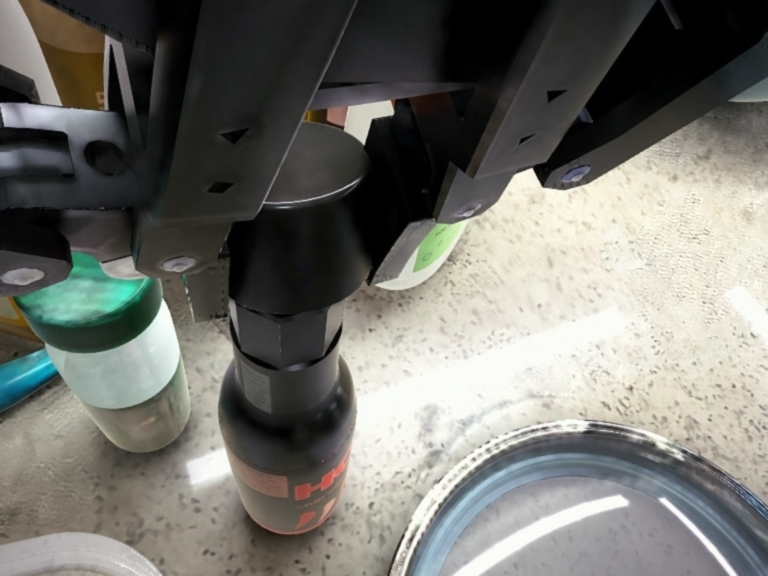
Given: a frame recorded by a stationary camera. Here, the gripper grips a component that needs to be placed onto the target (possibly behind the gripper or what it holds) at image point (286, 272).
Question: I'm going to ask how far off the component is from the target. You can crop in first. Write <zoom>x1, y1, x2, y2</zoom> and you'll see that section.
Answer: <zoom>90, 60, 470, 440</zoom>
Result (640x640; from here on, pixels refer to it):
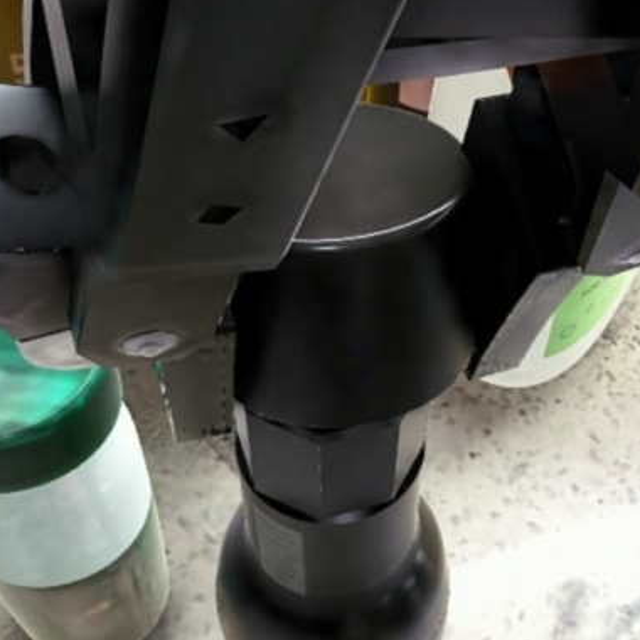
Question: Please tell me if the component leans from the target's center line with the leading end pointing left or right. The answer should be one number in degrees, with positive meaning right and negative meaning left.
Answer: 4
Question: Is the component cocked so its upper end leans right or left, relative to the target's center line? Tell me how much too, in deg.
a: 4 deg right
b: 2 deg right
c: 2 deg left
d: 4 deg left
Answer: d
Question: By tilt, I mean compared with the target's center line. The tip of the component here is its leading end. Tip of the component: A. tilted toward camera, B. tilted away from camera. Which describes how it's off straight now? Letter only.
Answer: A
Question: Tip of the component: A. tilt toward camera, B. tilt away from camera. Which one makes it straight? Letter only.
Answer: B
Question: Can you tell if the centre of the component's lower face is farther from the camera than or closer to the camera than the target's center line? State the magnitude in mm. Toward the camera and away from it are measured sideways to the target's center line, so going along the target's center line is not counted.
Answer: 5 mm closer
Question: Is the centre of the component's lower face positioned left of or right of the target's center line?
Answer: Right
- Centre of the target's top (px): (331, 357)
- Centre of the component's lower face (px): (344, 338)
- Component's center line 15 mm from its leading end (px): (337, 241)
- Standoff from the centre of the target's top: 11 mm
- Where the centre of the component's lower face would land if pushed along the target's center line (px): (344, 387)
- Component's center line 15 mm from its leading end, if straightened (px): (346, 262)
